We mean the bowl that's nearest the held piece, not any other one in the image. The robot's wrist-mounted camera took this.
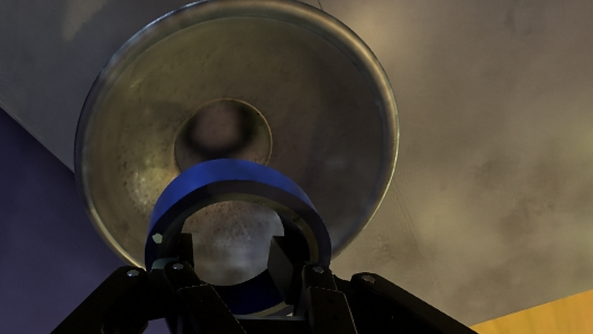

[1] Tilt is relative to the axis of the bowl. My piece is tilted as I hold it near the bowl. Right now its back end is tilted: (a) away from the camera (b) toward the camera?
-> b
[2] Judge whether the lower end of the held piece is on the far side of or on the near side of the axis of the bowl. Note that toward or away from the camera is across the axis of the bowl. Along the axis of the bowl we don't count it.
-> far side
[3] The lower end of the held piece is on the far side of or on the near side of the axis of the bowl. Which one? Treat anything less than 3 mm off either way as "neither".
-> far side
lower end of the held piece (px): [230, 239]
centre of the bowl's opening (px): [228, 195]
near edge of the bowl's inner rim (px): [205, 16]
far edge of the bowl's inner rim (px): [240, 291]
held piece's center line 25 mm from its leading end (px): [233, 266]
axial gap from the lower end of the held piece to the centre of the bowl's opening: 33.6 mm
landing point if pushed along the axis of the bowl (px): [226, 208]
